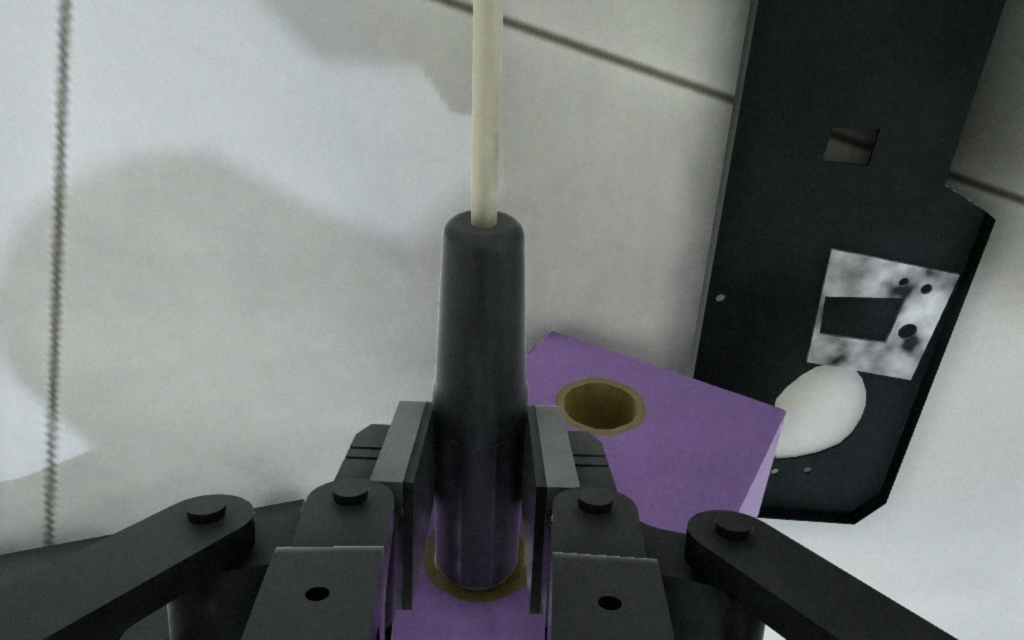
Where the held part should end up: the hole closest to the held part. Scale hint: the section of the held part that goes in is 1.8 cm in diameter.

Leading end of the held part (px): (476, 563)
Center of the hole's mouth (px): (480, 554)
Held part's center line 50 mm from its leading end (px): (480, 379)
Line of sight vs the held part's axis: 40 deg
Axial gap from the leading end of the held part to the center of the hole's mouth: 1 mm
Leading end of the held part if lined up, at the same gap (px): (480, 551)
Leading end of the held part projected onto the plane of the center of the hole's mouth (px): (476, 565)
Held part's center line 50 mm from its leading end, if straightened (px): (478, 378)

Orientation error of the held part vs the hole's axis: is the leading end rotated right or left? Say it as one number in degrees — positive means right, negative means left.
0

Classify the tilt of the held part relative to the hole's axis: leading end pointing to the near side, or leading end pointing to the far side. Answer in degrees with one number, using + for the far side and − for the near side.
0

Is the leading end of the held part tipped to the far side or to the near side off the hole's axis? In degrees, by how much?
0 deg

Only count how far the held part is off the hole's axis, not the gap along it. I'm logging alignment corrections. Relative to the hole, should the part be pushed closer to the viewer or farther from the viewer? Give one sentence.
It should be pushed farther from the viewer.

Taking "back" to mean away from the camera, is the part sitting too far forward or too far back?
too far forward
